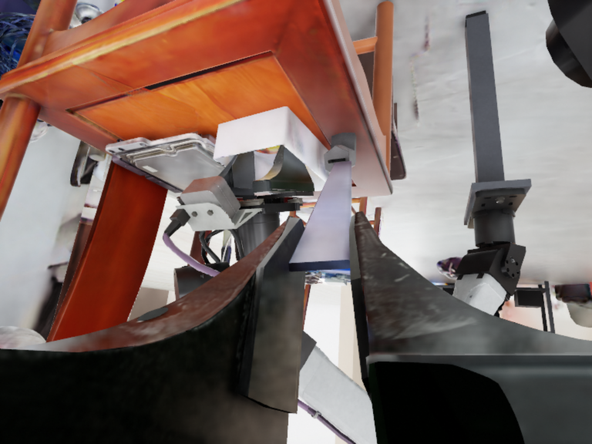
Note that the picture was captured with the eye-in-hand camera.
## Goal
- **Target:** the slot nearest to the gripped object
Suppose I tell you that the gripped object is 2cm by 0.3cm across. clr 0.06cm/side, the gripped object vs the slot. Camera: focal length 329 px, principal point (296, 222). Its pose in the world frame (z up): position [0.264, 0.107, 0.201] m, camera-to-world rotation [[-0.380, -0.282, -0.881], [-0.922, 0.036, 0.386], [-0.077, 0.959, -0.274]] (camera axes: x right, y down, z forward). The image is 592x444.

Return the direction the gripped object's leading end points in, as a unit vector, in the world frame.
[-0.82, 0.21, -0.54]
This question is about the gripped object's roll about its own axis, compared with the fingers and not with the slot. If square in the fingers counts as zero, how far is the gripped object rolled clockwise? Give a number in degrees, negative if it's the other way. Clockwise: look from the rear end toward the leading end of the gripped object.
0.3
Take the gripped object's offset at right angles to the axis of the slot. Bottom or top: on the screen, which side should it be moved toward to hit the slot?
top
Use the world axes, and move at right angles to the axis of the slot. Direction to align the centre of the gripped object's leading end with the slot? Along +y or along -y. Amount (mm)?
+y, 7.8 mm
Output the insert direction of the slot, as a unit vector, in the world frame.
[-0.87, 0.00, -0.50]
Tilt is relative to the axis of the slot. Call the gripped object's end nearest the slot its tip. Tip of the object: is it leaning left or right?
Left.
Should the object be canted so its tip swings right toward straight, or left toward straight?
Right
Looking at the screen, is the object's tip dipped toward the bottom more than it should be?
No
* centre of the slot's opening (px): (336, 160)
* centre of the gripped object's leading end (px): (342, 163)
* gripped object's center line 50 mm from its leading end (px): (341, 168)
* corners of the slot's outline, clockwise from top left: (327, 160), (345, 157), (345, 161), (328, 163)
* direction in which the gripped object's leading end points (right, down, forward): [0.16, -0.28, 0.95]
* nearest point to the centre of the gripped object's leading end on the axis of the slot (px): (336, 160)
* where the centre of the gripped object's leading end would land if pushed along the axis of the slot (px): (343, 163)
